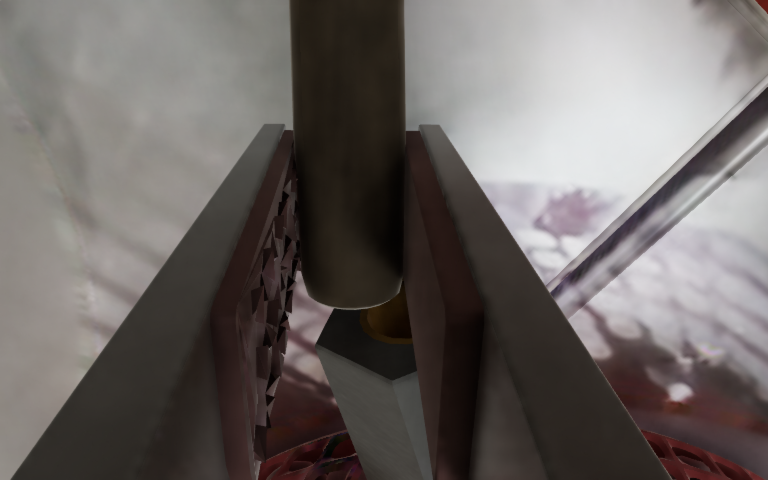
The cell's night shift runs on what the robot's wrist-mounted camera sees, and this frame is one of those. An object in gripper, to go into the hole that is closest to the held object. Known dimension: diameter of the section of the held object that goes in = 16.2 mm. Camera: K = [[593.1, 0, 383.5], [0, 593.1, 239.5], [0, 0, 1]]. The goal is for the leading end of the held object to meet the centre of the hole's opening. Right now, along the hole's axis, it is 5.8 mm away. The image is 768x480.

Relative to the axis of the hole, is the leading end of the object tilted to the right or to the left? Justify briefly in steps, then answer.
Leading end at [353, 295]
30 mm back along its center line: [349, 99]
If it were straight, that would be at [292, 113]
The difference has a component of 58.5 px to the right
At about 7.2 px/mm, that's 58.5 / 7.2 = 8.1 mm
Its rear end leans asin(8.1 / 30) = 16° that way, so its leading end points to the left
=> left
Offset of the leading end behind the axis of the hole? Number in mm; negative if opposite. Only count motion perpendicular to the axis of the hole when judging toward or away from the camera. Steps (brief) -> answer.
Leading end at [353, 295], hole at [417, 304]
Gap along the axis ≈ 5.8 mm
Pushed straight in, it lands at [363, 324]
Its miss has a component of 2.6 px toward the viewer
Scale that way ≈ 3.49 px/mm
Offset = 2.6 / 3.49 = 0.7 mm
=> -0.7
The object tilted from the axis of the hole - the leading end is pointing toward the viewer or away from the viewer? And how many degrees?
toward, 10 degrees
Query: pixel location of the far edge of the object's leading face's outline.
[348, 279]
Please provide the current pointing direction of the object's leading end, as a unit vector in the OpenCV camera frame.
[0.01, 0.96, 0.27]
